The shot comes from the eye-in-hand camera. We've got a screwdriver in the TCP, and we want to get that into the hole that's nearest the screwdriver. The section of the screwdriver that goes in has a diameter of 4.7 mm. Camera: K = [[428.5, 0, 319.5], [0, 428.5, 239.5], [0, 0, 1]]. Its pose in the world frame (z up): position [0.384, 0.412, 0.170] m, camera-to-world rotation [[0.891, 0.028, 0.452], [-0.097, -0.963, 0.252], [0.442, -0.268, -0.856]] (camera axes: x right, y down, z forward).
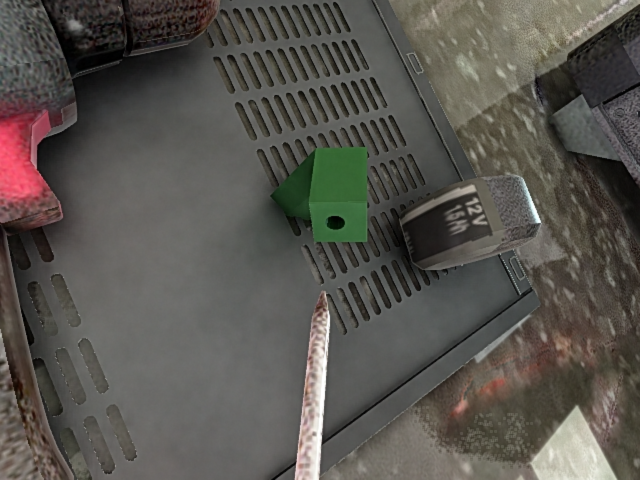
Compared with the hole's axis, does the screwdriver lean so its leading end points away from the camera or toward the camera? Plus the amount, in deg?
away, 7 deg

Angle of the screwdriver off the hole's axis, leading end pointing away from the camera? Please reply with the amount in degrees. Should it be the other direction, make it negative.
7

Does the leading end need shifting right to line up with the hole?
yes

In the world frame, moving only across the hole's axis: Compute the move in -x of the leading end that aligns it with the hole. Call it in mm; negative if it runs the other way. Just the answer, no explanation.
-1.5

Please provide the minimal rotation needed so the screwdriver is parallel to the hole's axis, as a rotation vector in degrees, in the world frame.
[6, -1, 3]

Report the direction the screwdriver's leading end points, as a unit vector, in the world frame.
[0.38, 0.82, -0.42]
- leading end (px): (323, 291)
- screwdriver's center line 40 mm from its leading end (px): (310, 434)
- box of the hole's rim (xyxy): [325, 215, 344, 229]
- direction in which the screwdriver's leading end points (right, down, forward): [0.08, -0.67, 0.74]
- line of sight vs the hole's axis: 46 deg
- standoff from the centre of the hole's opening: 26.7 mm
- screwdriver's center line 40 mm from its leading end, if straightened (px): (310, 442)
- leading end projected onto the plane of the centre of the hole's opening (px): (329, 223)
